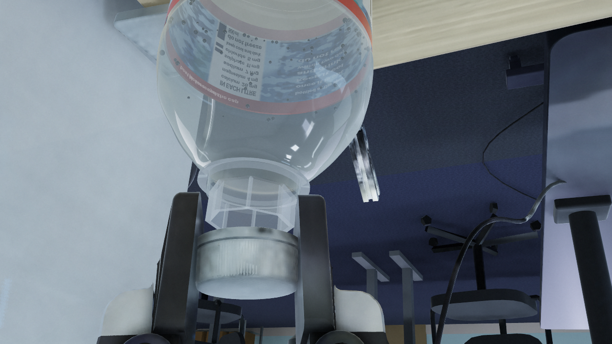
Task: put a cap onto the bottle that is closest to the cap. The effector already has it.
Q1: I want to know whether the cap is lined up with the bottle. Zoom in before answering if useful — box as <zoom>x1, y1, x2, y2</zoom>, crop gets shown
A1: <zoom>190, 170, 350, 330</zoom>
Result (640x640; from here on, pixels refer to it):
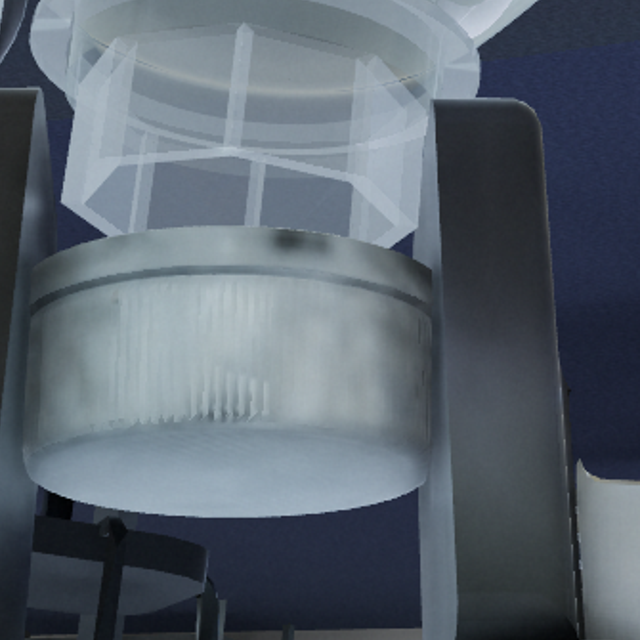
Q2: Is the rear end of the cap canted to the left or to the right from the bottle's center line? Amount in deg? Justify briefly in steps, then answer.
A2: Leading end at (236, 296)
10 mm back along its center line: (231, 443)
If it were straight, that would be at (220, 442)
The difference has a component of 11.7 px to the right
At about 15.38 px/mm, that's 11.7 / 15.38 = 0.8 mm
Its rear end leans asin(0.8 / 10) = 5° that way, so its leading end points to the left
Final answer: 5° right
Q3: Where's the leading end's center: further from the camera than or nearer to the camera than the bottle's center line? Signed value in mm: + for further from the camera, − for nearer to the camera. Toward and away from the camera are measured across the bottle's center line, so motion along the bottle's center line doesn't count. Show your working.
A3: Leading end at (236, 296), bottle at (239, 214)
Gap along the axis ≈ 3.8 mm
Pushed straight on, it lands at (242, 242)
Its miss has a component of 27.7 px further from the camera
Scale that way ≈ 5.08 px/mm
Offset = 27.7 / 5.08 = 5.5 mm
Final answer: 5.5
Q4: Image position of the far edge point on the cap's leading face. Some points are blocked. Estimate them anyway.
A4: (229, 355)
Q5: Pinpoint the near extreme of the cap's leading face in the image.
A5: (244, 224)
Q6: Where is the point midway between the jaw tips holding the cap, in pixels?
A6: (239, 165)
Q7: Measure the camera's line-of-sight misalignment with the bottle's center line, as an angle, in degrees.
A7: 70
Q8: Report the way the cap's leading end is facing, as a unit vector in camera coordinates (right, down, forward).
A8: [-0.02, -0.90, 0.44]
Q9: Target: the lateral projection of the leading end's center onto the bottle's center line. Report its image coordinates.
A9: (233, 269)
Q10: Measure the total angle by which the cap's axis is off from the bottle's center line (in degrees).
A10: 4
